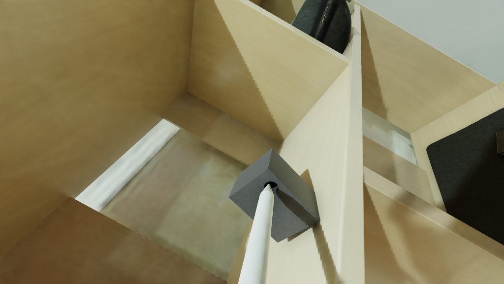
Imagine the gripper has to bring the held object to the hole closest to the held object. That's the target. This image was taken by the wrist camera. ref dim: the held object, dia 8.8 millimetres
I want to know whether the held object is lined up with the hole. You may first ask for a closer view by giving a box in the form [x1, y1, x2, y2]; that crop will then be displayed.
[220, 140, 320, 240]
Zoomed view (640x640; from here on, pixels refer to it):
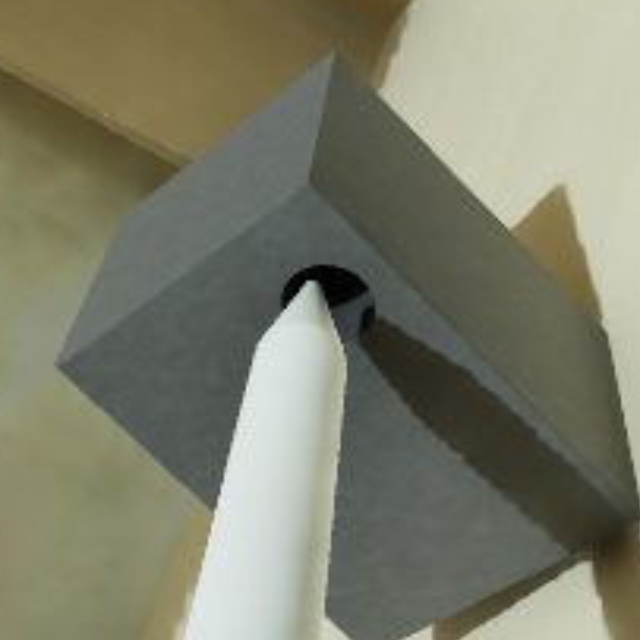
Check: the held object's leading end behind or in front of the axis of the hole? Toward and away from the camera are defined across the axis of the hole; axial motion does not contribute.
In front
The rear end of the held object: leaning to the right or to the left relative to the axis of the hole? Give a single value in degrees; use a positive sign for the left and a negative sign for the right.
0
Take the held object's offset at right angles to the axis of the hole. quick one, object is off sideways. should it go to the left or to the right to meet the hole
to the right
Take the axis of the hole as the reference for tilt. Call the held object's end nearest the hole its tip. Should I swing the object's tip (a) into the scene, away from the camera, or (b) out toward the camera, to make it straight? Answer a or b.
b
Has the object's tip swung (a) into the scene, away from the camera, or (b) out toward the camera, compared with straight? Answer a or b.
a
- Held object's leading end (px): (313, 286)
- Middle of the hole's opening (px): (328, 304)
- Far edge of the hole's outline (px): (322, 342)
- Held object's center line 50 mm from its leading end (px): (259, 605)
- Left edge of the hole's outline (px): (281, 295)
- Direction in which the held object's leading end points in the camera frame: [0.16, -0.22, 0.96]
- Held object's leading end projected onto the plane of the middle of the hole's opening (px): (314, 279)
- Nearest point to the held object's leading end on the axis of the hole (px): (327, 312)
